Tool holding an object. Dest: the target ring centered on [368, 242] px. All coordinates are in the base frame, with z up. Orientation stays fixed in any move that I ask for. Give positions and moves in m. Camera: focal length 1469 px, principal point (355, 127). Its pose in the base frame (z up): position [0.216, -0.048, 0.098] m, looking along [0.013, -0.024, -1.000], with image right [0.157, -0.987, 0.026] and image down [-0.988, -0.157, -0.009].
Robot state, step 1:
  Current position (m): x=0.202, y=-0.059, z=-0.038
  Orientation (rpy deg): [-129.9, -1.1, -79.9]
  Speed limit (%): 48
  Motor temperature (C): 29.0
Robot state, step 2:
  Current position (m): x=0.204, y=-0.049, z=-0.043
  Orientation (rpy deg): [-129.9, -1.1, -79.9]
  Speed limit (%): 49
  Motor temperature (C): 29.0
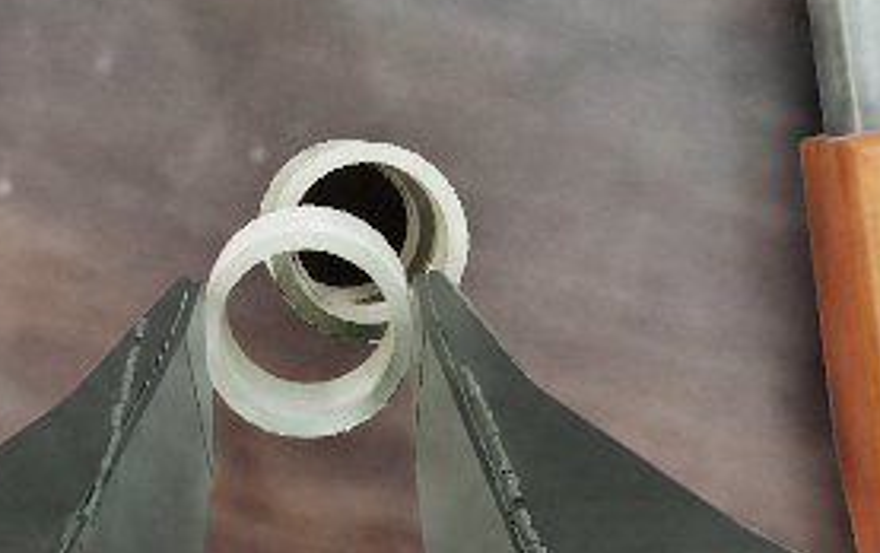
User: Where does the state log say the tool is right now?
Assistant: x=0.204, y=-0.049, z=-0.043
